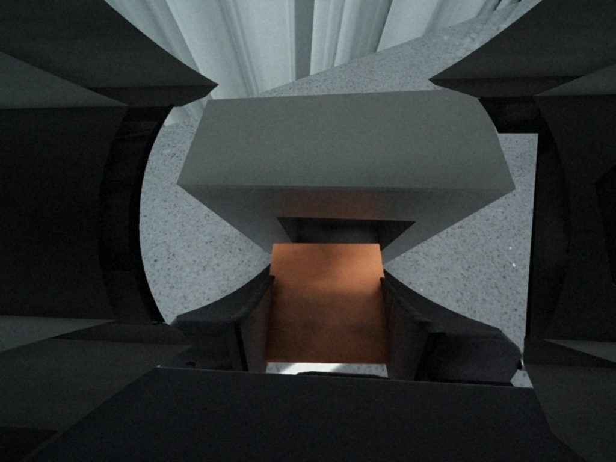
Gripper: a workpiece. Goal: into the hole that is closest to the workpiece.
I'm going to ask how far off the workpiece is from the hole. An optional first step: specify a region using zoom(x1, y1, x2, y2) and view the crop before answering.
zoom(200, 170, 470, 440)
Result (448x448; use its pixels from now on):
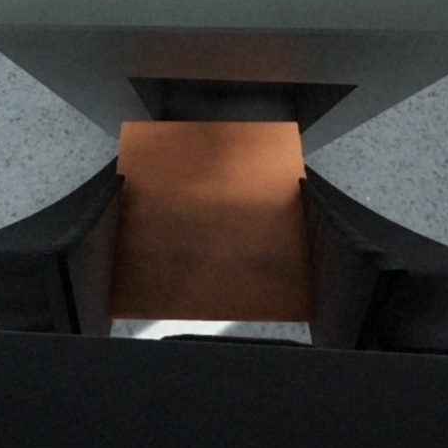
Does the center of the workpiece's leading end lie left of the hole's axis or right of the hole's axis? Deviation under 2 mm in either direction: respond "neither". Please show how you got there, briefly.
Leading end at (204, 144), hole at (230, 113)
Gap along the axis ≈ 7.8 mm
Pushed straight in, it lands at (205, 127)
Its miss has a component of 24.7 px left
Scale that way ≈ 2.43 px/mm
Offset = 24.7 / 2.43 = 10.2 mm
Answer: Left
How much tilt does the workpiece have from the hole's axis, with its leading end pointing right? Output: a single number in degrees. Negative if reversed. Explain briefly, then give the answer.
Leading end at (204, 144)
50 mm back along its center line: (207, 274)
If it were straight, that would be at (197, 272)
The difference has a component of 10.1 px right
At about 2.65 px/mm, that's 10.1 / 2.65 = 3.8 mm
Its tail end leans asin(3.8 / 50) = 4° that way, so its leading end points left
Answer: -4
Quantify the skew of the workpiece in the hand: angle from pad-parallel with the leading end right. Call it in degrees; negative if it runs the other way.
-1
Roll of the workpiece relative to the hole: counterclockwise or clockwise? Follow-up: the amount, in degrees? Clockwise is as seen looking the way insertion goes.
Clockwise, 4°
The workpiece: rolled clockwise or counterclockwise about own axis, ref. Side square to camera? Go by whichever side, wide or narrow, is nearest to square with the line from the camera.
Clockwise
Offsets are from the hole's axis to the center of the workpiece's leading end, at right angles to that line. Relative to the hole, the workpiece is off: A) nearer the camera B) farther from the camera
B
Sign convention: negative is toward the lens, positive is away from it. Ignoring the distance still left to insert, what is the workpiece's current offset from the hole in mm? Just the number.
21.4
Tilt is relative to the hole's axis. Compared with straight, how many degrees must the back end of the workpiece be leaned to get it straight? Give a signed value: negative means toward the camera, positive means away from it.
+4°
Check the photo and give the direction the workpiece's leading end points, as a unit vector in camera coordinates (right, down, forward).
[0.01, -0.91, 0.41]
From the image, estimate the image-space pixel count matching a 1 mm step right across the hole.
2.7
